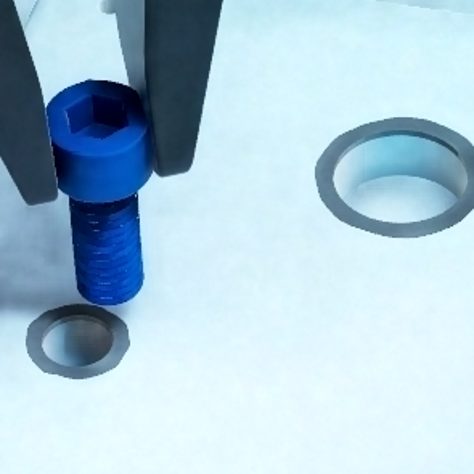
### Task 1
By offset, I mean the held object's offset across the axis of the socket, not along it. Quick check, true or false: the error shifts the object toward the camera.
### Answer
False
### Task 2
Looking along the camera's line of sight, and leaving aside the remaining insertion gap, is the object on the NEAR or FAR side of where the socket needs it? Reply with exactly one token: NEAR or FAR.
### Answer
FAR
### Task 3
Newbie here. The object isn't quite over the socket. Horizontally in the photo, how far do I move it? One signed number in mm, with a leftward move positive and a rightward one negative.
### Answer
+4.6 mm
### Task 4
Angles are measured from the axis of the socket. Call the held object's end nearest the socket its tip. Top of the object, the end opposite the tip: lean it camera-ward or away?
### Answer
Away
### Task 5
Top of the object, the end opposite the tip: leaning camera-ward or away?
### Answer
Camera-ward
